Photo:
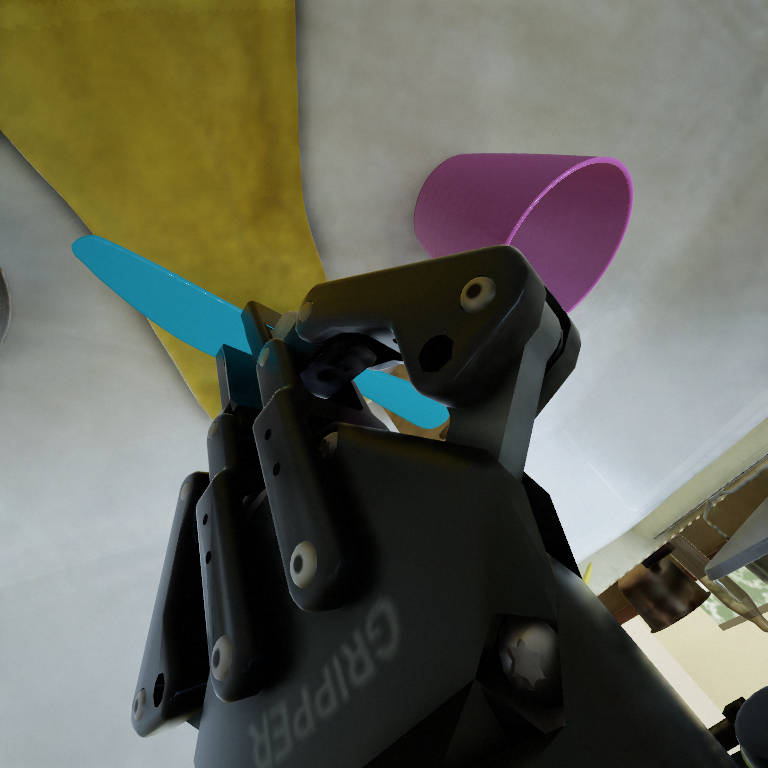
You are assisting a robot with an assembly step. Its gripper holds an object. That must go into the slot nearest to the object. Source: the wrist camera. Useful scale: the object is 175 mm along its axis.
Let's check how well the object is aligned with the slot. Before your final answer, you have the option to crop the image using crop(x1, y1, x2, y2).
crop(320, 320, 510, 510)
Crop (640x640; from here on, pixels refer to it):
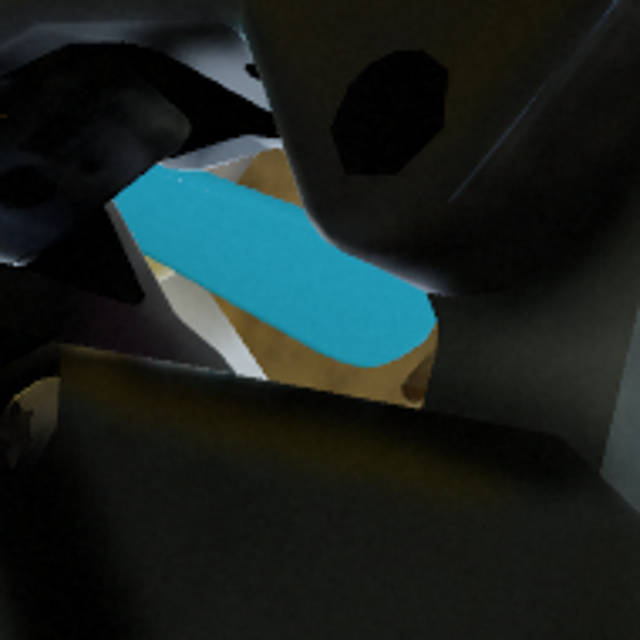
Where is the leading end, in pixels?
(420, 330)
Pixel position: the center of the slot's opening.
(447, 355)
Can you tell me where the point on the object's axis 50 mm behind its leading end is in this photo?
(217, 237)
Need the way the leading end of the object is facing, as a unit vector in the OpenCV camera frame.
[0.72, 0.34, 0.60]
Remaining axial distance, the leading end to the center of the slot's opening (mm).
18.6 mm
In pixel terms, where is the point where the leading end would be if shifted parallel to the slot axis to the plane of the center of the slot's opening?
(475, 346)
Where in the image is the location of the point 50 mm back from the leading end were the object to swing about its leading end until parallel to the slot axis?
(232, 276)
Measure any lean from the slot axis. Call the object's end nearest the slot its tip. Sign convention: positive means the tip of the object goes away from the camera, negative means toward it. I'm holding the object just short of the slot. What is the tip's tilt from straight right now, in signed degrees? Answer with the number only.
-6.8
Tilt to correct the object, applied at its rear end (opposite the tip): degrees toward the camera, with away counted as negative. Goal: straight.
6.8°
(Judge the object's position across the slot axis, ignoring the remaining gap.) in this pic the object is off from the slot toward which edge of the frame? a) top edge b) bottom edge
a
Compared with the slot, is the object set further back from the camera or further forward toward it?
Further forward
